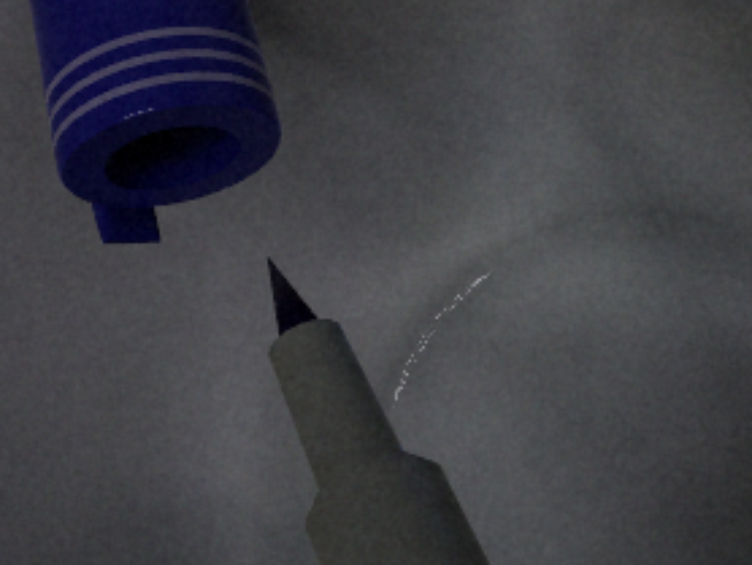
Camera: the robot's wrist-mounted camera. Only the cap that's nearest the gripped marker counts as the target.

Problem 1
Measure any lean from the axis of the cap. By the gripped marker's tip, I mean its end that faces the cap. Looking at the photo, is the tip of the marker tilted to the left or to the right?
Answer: To the left.
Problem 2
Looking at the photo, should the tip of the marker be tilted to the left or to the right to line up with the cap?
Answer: To the right.
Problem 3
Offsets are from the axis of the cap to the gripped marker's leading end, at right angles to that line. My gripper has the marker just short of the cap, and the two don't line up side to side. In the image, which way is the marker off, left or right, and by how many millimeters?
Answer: Right, 5 mm
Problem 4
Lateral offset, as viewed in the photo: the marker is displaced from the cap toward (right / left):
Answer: Right
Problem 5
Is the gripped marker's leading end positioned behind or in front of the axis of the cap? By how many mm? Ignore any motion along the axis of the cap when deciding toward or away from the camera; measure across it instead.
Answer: 4 mm in front
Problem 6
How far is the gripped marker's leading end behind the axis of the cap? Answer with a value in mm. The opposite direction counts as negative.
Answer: -4
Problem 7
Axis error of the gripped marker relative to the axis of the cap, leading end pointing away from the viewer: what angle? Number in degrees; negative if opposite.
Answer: 12
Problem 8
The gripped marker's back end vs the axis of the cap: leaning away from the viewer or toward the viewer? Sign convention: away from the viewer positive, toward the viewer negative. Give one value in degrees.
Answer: -12
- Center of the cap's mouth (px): (172,159)
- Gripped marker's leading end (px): (266,255)
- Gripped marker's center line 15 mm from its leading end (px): (341,424)
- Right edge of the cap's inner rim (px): (240,144)
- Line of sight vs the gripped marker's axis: 58°
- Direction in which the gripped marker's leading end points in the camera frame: [-0.36, -0.76, 0.53]
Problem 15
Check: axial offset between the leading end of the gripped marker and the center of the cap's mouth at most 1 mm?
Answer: No
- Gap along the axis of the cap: 11 mm
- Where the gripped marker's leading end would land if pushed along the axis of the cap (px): (235,123)
